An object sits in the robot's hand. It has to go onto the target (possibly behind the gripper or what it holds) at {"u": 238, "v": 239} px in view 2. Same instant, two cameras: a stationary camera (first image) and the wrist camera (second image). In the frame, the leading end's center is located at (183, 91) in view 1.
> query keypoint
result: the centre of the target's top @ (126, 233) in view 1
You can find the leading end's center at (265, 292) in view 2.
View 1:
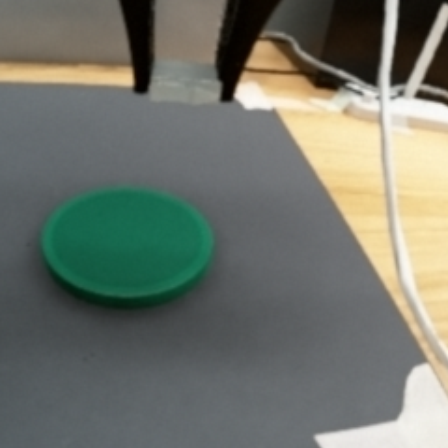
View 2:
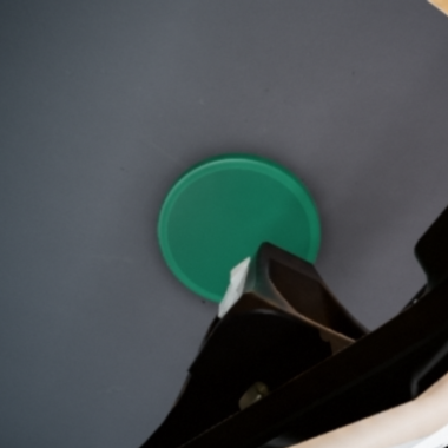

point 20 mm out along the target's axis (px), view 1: (126, 199)
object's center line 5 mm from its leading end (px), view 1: (185, 79)
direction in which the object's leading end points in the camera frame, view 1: [-0.19, 0.82, 0.54]
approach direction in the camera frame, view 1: [-0.18, 0.85, 0.49]
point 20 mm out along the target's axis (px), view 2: (235, 257)
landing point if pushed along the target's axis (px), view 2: (268, 211)
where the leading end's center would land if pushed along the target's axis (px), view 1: (170, 242)
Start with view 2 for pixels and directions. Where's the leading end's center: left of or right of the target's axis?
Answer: right
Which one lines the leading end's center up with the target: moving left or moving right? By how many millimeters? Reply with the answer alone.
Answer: left, 14.0 mm
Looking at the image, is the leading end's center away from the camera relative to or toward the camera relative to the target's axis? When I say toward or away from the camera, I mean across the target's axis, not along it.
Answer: toward
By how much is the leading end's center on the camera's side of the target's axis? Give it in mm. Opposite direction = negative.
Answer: 17.5
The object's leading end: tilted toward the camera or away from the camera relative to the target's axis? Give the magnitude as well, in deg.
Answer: toward, 2°
